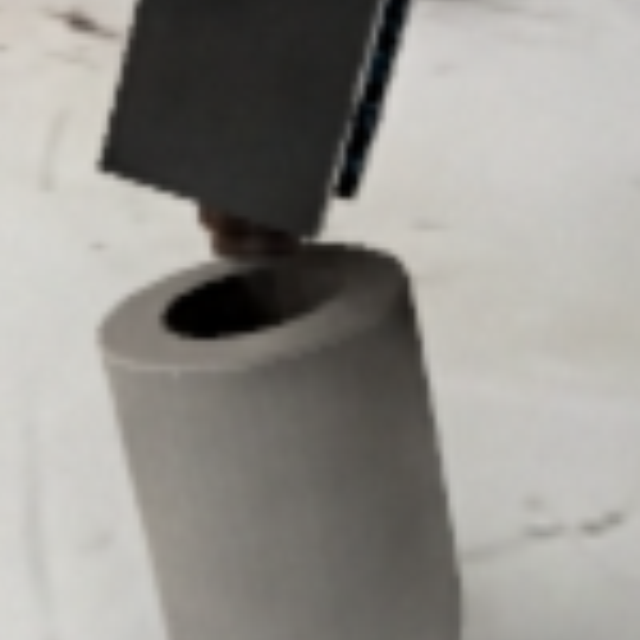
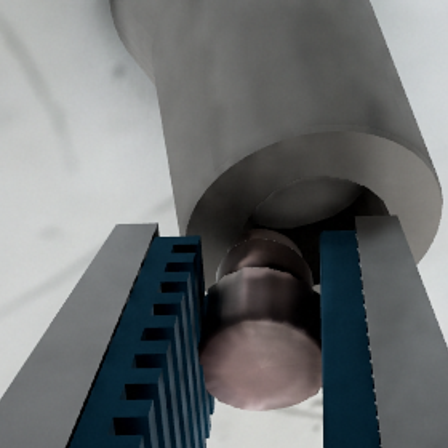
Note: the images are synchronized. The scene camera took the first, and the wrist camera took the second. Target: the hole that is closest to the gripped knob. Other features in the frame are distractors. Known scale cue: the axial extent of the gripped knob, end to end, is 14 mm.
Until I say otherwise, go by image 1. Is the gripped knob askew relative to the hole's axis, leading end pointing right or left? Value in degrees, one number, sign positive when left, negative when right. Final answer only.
+11
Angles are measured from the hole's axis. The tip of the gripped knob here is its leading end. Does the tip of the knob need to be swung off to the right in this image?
Yes.
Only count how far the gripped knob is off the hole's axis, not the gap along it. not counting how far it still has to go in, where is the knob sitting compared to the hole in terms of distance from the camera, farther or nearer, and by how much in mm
farther, 5.0 mm
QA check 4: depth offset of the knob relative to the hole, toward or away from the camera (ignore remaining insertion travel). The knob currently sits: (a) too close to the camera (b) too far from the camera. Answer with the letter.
b
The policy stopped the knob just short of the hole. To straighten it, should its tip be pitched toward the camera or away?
Its tip should be pitched away from the camera.
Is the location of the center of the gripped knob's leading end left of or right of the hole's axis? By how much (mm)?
1.2 mm right
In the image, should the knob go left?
Yes
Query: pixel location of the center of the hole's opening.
[251, 300]
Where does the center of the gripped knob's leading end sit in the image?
[256, 253]
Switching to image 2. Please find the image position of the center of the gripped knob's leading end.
[263, 259]
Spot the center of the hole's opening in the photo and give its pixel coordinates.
[314, 235]
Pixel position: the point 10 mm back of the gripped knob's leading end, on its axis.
[260, 334]
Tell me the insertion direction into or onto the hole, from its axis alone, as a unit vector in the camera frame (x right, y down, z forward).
[-0.18, -0.80, 0.57]
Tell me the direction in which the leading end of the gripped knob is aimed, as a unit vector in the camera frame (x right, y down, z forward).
[0.01, -0.72, 0.69]
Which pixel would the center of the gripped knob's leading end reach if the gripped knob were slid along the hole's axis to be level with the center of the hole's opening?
[260, 243]
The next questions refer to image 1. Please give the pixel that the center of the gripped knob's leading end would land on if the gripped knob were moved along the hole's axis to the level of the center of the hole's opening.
[261, 276]
